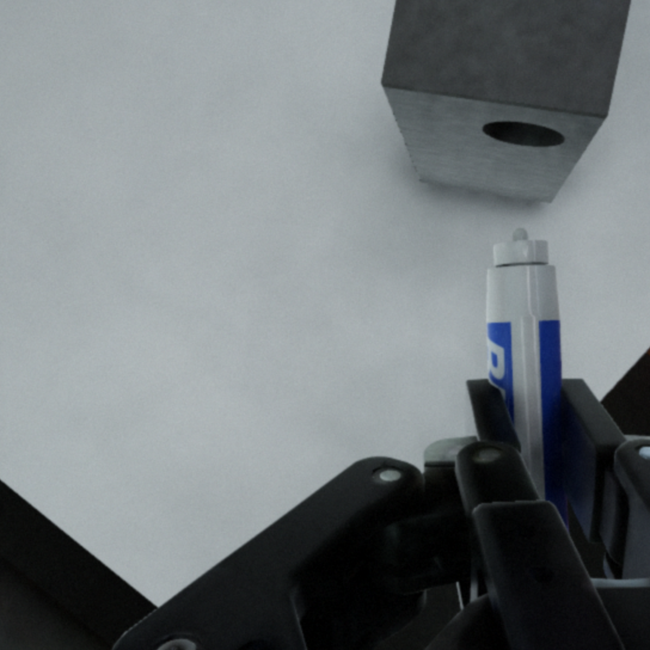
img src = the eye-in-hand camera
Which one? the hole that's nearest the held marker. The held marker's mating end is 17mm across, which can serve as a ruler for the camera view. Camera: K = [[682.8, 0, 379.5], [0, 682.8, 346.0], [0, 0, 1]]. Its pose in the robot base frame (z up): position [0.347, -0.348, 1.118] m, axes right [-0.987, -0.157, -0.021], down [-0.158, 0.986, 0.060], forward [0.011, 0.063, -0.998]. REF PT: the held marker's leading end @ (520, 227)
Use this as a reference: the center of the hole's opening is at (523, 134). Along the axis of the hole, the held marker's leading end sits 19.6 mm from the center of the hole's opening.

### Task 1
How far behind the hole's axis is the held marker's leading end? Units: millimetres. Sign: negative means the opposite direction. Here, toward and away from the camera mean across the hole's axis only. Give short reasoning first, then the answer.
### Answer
Leading end at (520, 227), hole at (523, 134)
Gap along the axis ≈ 19.6 mm
Pushed straight in, it lands at (536, 144)
Its miss has a component of 8.2 px away from the viewer
Scale that way ≈ 1.18 px/mm
Offset = 8.2 / 1.18 = 6.9 mm
=> +6.9
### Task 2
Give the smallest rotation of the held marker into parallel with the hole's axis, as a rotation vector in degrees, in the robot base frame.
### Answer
[-2, 0, -13]
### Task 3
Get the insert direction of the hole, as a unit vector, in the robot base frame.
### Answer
[-0.02, -1.00, 0.00]
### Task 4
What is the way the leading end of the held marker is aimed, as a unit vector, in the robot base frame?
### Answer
[0.20, -0.98, -0.04]
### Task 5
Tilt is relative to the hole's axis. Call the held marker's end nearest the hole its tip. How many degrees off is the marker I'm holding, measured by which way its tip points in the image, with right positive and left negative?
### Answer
-13°
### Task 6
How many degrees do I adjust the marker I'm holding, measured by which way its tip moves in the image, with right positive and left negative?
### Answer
13°
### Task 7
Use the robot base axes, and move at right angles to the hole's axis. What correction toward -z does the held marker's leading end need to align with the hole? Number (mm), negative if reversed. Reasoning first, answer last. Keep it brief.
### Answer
Move to the right ≈ -3.4 mm, along [-0.99, 0.02, 0.15]
Move away from the viewer ≈ -7.0 mm, along [-0.15, 0.00, -0.99]
z: -3.4 × 0.15 + -7.0 × -0.99 = 6.4 mm
=> -6.4
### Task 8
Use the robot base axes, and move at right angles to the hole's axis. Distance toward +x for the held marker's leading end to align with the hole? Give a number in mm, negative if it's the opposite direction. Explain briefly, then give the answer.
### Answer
Move to the right ≈ -3.4 mm, along [-0.99, 0.02, 0.15]
Move away from the viewer ≈ -7.0 mm, along [-0.15, 0.00, -0.99]
x: -3.4 × -0.99 + -7.0 × -0.15 = 4.4 mm
=> +4.4
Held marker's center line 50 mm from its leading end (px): (527, 439)
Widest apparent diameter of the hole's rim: 84 px
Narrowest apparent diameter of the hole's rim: 23 px
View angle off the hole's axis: 75°
